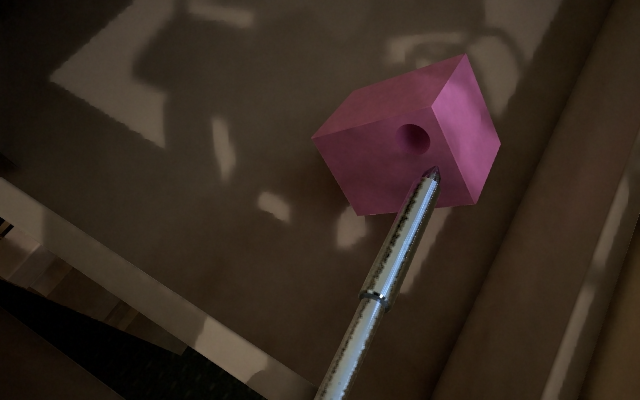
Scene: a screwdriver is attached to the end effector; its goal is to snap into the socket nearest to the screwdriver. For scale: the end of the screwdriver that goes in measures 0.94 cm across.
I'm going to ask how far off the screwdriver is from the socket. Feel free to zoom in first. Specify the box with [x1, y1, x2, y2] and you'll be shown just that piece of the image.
[340, 90, 520, 270]
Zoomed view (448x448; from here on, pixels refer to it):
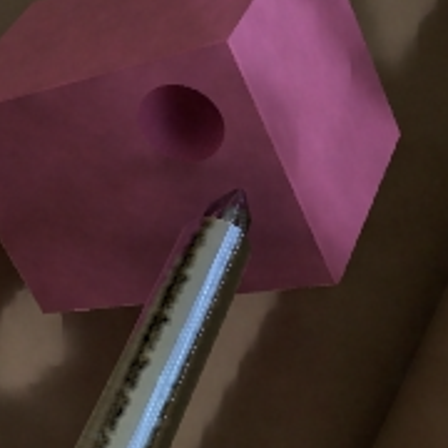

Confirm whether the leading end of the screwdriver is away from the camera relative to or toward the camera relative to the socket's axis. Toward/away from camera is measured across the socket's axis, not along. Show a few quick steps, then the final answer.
Leading end at (240, 189), socket at (180, 124)
Gap along the axis ≈ 3.9 mm
Pushed straight in, it lands at (249, 173)
Its miss has a component of 10.4 px away from the camera
Scale that way ≈ 5.73 px/mm
Offset = 10.4 / 5.73 = 1.8 mm
Answer: Away

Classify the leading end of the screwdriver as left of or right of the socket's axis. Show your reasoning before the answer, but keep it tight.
Leading end at (240, 189), socket at (180, 124)
Gap along the axis ≈ 3.9 mm
Pushed straight in, it lands at (249, 173)
Its miss has a component of 84.7 px right
Scale that way ≈ 7.31 px/mm
Offset = 84.7 / 7.31 = 11.6 mm
Answer: Right

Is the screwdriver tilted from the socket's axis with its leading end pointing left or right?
Left

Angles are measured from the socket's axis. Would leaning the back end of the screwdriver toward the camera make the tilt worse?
No

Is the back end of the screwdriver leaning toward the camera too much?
No

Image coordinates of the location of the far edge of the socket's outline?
(163, 155)

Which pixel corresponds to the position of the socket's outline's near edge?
(198, 91)

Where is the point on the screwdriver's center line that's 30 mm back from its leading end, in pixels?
(170, 344)

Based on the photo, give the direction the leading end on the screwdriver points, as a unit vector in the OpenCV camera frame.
[0.44, -0.66, 0.60]

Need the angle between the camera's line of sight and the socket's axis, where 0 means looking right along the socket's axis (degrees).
39°

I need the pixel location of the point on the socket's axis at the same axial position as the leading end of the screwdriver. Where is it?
(170, 139)
